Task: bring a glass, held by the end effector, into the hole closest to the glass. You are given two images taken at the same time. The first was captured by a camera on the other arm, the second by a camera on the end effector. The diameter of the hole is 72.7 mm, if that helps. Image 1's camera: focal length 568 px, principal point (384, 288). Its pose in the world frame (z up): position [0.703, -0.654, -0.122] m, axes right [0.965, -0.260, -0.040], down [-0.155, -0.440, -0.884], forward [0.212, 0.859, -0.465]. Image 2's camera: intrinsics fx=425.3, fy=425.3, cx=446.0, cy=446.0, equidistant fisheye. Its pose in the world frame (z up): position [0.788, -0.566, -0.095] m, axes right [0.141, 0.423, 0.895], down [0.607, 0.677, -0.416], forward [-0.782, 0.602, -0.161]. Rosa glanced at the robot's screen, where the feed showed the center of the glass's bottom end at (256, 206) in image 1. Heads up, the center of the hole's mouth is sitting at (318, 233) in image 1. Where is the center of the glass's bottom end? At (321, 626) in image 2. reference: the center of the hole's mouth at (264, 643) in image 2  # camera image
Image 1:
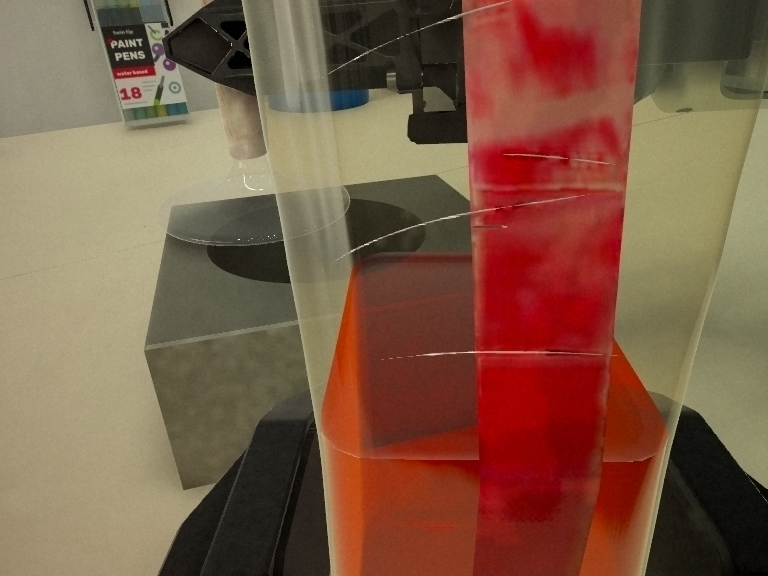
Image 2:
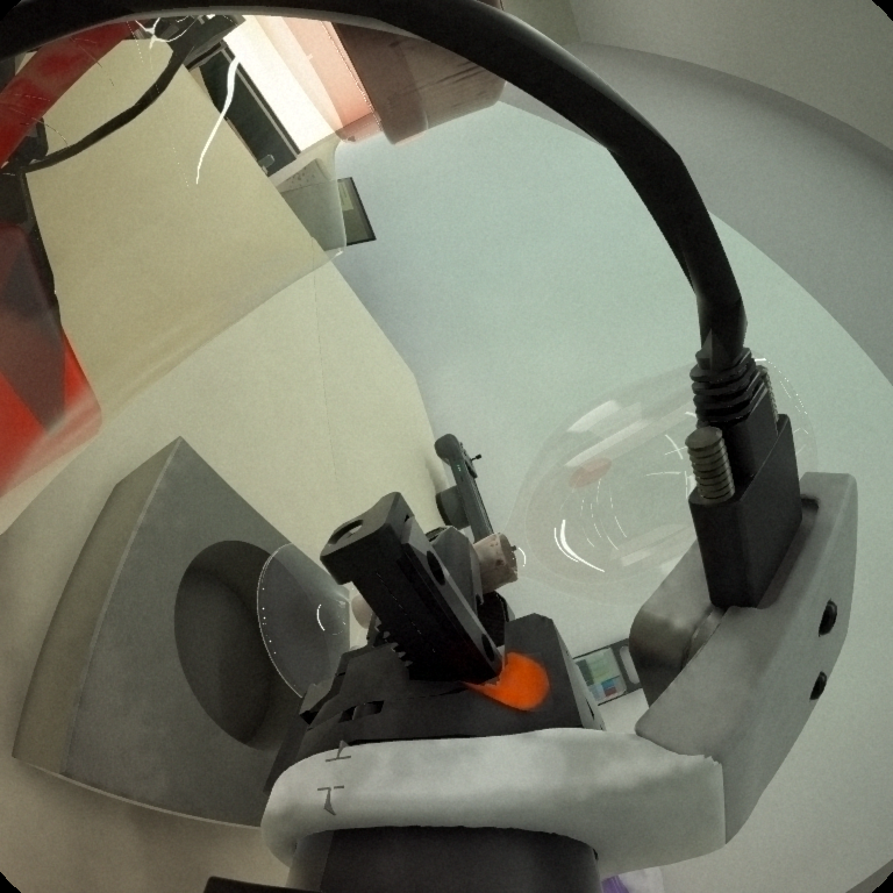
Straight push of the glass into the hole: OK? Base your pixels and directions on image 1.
No. Tilt the glass's rear end 2° to the far side, pivoting on its leading end. Shift the glass 20.0 mm right and 24.4 mm to the near side. Then slide it straight in.
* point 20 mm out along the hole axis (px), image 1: (312, 175)
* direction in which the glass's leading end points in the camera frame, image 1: [0.02, 0.87, 0.49]
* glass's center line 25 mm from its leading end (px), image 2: (374, 608)
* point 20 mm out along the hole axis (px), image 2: (309, 630)
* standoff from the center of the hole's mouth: 3.5 mm
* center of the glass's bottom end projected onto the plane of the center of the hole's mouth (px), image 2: (314, 628)
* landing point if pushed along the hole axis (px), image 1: (257, 215)

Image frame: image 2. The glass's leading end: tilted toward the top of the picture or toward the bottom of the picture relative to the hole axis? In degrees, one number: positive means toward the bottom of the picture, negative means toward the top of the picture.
1
